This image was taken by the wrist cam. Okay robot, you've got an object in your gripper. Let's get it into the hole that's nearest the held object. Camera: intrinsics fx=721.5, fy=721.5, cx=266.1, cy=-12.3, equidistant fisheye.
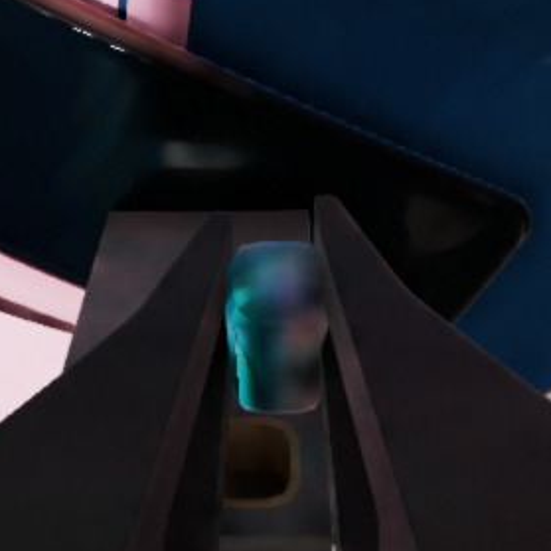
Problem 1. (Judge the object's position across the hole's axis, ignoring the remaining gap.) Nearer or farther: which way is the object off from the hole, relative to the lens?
Farther
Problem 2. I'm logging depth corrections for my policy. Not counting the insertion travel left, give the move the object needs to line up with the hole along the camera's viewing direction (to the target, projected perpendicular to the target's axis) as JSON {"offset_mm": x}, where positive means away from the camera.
{"offset_mm": -4.8}
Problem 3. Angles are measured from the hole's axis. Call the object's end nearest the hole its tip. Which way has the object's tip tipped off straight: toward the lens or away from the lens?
Away from the lens, by 4°.
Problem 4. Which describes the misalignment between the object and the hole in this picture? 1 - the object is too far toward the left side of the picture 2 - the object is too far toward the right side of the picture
2
